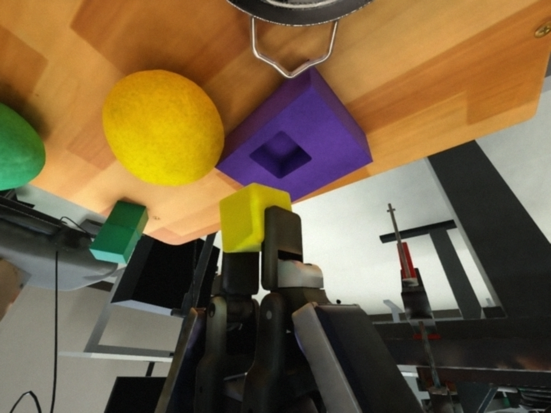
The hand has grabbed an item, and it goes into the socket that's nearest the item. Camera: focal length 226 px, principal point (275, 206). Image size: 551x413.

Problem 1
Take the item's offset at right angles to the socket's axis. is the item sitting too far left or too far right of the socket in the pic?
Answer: too far left
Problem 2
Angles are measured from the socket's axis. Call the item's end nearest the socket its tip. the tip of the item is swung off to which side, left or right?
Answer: left
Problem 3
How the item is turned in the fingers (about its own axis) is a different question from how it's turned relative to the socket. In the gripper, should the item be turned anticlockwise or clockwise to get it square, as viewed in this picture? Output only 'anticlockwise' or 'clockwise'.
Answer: anticlockwise
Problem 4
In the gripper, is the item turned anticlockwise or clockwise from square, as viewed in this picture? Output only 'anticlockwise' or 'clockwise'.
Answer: clockwise
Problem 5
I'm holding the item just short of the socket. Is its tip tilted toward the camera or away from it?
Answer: Toward the camera.
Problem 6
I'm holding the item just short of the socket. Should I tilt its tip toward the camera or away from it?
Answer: Away from the camera.
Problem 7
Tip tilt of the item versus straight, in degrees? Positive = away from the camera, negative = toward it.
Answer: -17°
